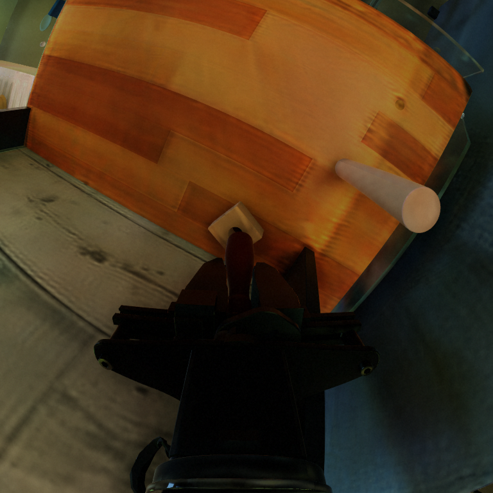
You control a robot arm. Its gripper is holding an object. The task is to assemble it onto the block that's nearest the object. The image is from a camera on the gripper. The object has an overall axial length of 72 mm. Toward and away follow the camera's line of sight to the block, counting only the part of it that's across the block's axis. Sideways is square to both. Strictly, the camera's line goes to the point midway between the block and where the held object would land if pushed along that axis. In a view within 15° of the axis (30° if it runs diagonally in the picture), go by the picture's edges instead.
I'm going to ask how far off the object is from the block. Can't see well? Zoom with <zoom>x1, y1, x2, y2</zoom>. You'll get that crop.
<zoom>160, 160, 320, 320</zoom>
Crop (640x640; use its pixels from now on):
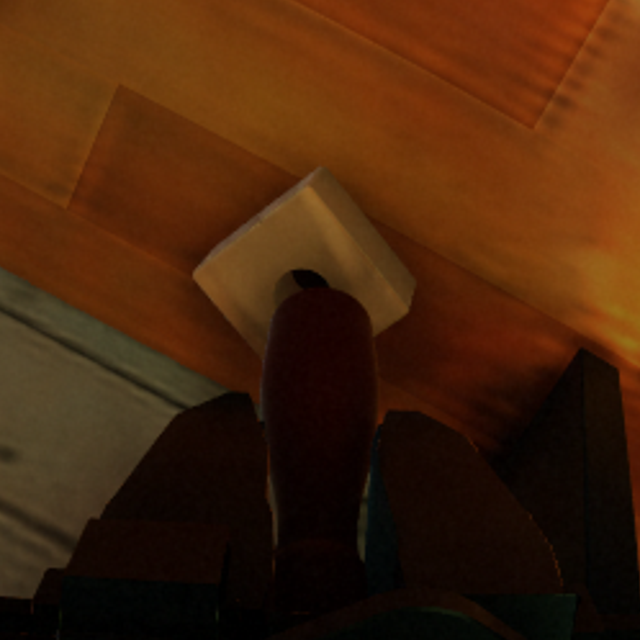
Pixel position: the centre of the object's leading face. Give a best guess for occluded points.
(321, 328)
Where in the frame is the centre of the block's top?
(298, 293)
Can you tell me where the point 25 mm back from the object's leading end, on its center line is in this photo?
(319, 425)
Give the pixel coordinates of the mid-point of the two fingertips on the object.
(318, 490)
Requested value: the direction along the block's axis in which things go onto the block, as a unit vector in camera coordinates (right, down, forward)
[0.15, -0.40, 0.91]
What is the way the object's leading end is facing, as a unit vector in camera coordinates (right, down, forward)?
[-0.01, -0.59, 0.81]
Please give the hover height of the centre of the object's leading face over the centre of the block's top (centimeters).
1.6
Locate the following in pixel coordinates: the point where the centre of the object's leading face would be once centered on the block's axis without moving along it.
(279, 327)
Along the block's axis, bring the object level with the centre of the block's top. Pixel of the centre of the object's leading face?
(336, 294)
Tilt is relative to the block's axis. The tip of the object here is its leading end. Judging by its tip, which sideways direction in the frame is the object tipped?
Left
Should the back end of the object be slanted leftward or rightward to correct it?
It should be slanted leftward.
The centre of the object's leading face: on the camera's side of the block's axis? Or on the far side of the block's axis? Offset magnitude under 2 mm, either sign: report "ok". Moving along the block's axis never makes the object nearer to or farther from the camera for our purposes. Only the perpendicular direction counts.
camera's side
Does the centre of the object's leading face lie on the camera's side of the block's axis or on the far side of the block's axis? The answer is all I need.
camera's side
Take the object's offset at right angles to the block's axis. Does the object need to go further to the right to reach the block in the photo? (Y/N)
N
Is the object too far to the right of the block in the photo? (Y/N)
Y
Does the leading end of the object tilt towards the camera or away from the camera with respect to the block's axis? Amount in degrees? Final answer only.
7° towards
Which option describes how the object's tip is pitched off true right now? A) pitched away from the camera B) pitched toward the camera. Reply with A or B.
B
